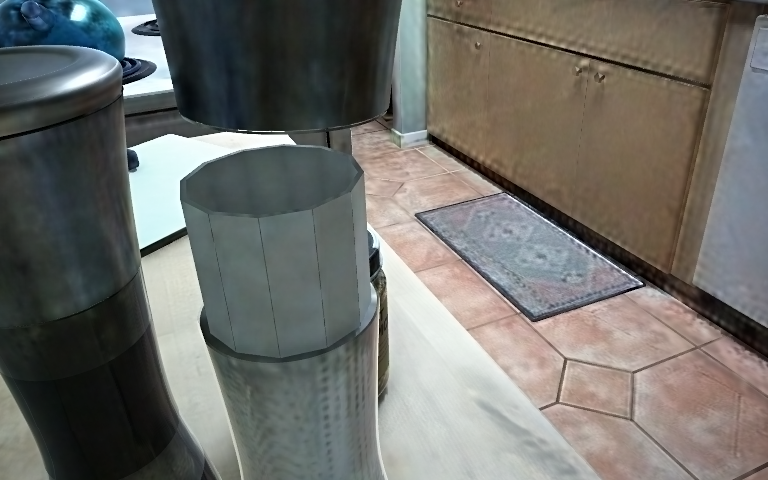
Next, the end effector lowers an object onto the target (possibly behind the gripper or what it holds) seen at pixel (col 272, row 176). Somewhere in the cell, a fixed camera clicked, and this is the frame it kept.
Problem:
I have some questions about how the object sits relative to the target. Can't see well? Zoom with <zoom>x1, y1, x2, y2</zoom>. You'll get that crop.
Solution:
<zoom>120, 0, 480, 360</zoom>
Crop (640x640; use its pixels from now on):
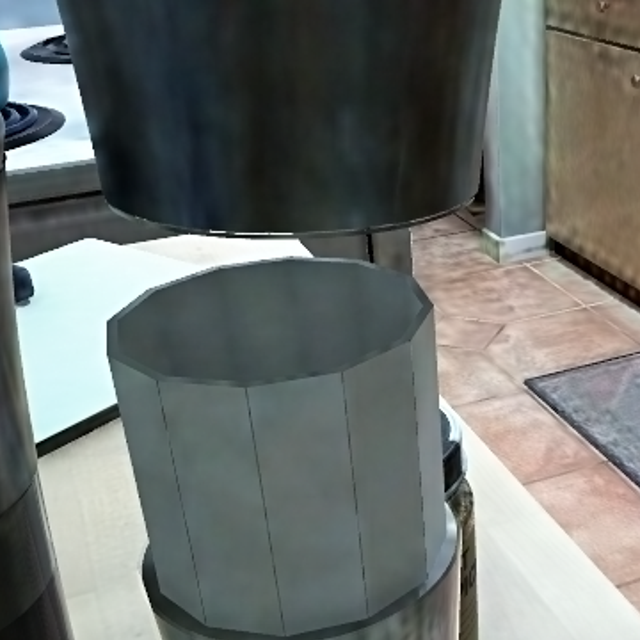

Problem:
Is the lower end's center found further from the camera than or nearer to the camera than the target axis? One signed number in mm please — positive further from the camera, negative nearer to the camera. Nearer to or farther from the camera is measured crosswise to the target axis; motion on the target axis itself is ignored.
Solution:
+7.2

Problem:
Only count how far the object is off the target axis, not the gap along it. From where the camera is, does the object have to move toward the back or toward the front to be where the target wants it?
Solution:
front

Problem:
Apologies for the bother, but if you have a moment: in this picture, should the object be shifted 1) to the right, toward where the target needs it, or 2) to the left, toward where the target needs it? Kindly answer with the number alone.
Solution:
2

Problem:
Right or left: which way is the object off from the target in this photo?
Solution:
It's off to the right.

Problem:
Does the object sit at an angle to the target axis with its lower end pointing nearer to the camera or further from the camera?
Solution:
nearer

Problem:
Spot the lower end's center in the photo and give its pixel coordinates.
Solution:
(295, 189)

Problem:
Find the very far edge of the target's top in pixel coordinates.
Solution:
(265, 258)

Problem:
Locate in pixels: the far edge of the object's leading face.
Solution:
(287, 151)

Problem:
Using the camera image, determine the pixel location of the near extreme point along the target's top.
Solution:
(276, 384)

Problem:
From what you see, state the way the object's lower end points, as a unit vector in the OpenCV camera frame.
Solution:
[-0.02, 0.90, 0.44]

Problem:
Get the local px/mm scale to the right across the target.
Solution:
7.7

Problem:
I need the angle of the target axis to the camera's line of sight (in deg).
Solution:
68°

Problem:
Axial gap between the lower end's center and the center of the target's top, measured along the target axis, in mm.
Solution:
14.1 mm

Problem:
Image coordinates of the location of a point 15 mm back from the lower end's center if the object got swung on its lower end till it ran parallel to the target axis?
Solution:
(281, 71)

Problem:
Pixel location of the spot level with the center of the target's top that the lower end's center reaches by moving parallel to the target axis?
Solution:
(307, 288)

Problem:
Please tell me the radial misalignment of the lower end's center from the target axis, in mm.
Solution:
9.0 mm
